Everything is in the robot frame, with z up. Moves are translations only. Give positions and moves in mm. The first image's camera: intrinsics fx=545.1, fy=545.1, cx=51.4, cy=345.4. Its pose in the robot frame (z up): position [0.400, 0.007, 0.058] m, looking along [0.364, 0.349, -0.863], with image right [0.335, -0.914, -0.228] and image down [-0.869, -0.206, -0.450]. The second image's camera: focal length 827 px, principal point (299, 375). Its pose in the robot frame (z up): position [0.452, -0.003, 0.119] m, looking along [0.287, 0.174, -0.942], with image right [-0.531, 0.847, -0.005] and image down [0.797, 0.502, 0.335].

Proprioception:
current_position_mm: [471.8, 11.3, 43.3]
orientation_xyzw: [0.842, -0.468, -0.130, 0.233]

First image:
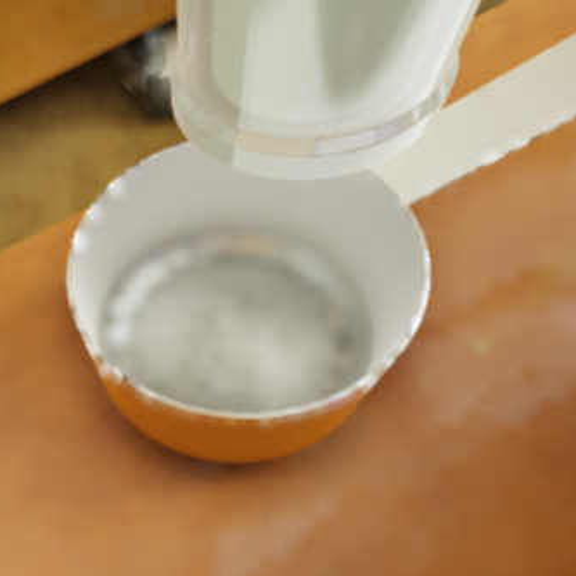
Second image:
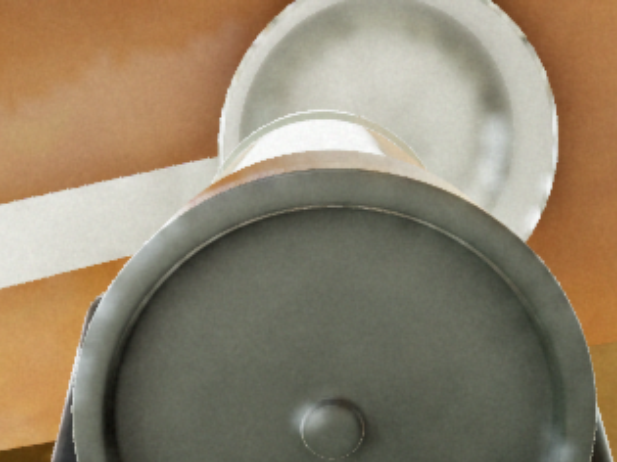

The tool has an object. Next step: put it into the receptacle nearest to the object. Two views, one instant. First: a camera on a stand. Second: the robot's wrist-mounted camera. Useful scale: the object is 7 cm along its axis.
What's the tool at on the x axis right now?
471.8 mm
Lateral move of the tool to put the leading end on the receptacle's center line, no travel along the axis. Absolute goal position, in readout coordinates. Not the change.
[458.6, 15.8, 43.3]
